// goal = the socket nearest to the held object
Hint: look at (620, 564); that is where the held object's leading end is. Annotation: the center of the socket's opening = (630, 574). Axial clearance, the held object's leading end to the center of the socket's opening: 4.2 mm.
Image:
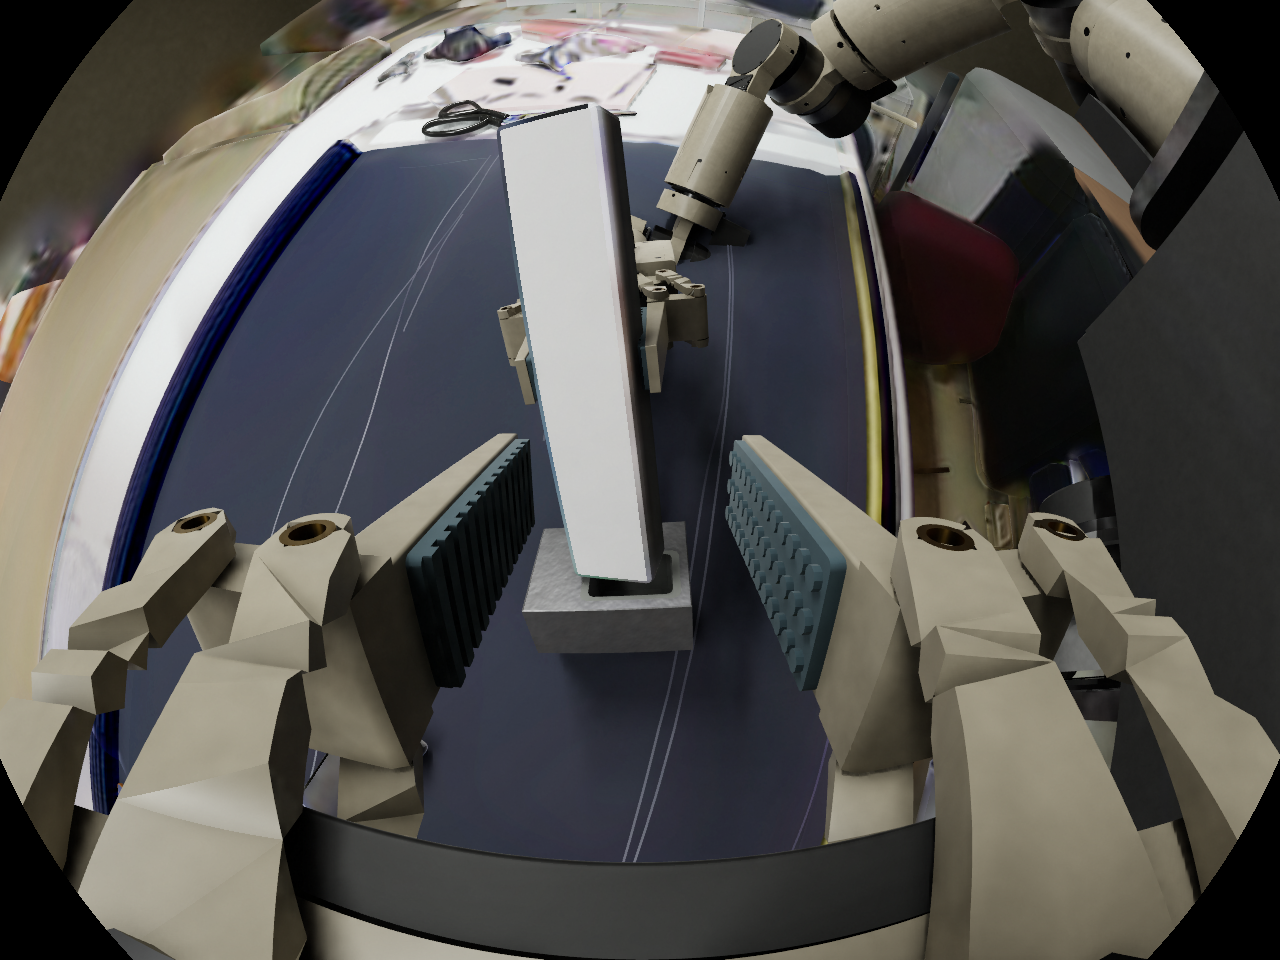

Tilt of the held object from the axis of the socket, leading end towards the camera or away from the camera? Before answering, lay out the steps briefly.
If it were straight, the held object would be seen about 47° from end-on
It's seen about 52° from end-on
Its back end leans 52 - 47 = 5° away from the camera, so its leading end points towards the camera
Answer: Towards
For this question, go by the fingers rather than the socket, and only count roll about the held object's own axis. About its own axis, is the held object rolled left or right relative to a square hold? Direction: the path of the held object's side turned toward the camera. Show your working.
Across its leading end, its midline runs from (584, 561) to (658, 567)
Square in the fingers, that would run from (582, 566) to (659, 562)
So it's rolled about 12° left
Answer: Left
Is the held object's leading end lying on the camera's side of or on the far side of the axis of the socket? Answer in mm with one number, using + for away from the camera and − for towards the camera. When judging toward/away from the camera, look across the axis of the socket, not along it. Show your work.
Leading end at (620, 564), socket at (630, 574)
Gap along the axis ≈ 4.2 mm
Pushed straight in, it lands at (621, 570)
Its miss has a component of 5.8 px away from the camera
Scale that way ≈ 1.36 px/mm
Offset = 5.8 / 1.36 = 4.3 mm
Answer: 4.3
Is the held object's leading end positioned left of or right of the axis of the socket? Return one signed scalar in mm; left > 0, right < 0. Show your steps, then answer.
Leading end at (620, 564), socket at (630, 574)
Gap along the axis ≈ 4.2 mm
Pushed straight in, it lands at (621, 570)
Its miss has a component of 8.5 px left
Scale that way ≈ 1.96 px/mm
Offset = 8.5 / 1.96 = 4.3 mm
Answer: 4.3
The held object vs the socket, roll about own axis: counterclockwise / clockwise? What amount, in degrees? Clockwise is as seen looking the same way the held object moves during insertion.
Clockwise, 13°
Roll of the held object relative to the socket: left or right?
Left
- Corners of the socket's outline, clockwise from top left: (592, 557), (671, 553), (673, 593), (587, 597)
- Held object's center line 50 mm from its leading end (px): (607, 478)
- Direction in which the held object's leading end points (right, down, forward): [0.10, 0.87, 0.48]
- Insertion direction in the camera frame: [0.09, 0.83, 0.55]
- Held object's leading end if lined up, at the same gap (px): (630, 569)
